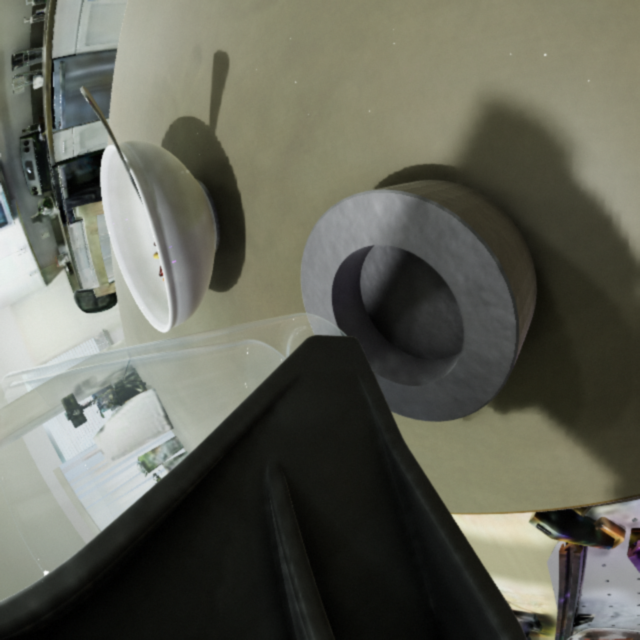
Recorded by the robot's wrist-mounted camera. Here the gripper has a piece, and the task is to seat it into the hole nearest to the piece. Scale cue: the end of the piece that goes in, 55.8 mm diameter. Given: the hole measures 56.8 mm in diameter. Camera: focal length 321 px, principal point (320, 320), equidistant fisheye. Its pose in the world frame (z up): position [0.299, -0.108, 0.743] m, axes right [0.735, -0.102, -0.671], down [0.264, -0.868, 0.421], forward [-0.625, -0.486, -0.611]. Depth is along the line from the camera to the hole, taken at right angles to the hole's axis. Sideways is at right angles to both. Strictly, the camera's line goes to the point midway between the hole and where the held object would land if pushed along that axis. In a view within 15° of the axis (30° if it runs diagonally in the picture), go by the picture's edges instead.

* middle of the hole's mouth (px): (390, 320)
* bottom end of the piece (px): (325, 384)
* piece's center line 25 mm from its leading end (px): (262, 420)
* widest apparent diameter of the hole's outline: 154 px
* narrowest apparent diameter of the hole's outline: 116 px
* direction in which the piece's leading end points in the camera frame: [0.74, -0.33, 0.59]
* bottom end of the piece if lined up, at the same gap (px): (333, 366)
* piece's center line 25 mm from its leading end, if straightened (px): (267, 429)
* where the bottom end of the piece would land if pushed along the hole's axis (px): (381, 338)
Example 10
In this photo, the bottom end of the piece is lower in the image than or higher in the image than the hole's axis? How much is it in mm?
2.8 mm lower
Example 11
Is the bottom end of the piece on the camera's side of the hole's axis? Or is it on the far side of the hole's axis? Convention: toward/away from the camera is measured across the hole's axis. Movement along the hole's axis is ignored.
far side
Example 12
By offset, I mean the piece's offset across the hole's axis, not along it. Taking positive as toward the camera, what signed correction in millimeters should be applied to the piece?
+9.7 mm
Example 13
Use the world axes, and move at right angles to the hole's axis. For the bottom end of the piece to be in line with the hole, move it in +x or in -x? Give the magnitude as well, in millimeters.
4.3 mm +x
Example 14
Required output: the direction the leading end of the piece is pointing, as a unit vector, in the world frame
[0.09, -0.08, -0.99]
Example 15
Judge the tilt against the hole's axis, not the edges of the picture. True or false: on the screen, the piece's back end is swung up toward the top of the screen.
True
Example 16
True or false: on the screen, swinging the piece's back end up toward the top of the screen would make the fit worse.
True
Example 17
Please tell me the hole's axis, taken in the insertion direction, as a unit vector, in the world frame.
[0.00, 0.00, -1.00]
